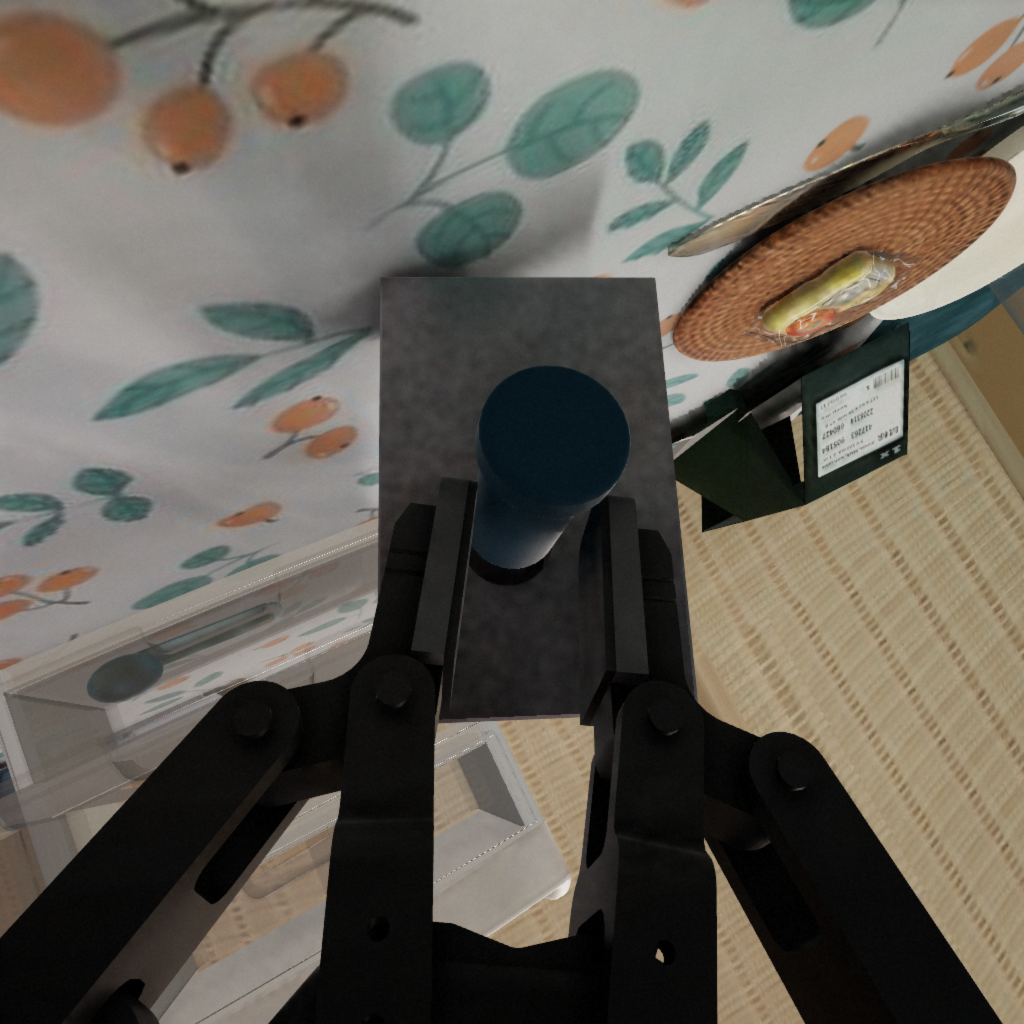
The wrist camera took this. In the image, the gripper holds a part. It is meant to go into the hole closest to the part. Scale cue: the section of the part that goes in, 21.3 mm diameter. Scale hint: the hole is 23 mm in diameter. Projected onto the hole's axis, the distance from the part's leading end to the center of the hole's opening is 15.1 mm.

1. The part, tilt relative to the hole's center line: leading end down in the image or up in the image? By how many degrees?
6.2 deg down
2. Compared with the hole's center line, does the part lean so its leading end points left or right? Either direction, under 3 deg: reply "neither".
left
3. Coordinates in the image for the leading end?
(511, 524)
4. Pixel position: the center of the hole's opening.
(506, 540)
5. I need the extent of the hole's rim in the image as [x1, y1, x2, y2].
[461, 496, 552, 585]
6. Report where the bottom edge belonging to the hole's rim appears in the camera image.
(506, 585)
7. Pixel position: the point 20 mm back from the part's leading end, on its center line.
(527, 492)
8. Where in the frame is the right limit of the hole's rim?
(552, 540)
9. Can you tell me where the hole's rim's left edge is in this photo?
(461, 539)
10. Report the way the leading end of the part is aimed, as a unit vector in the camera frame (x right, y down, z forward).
[-0.17, 0.35, 0.92]
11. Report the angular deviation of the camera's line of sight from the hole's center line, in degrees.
12.9
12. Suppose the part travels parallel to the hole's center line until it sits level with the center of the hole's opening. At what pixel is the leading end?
(507, 538)
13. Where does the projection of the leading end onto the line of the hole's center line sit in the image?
(510, 526)
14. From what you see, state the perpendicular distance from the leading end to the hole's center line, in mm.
0.3
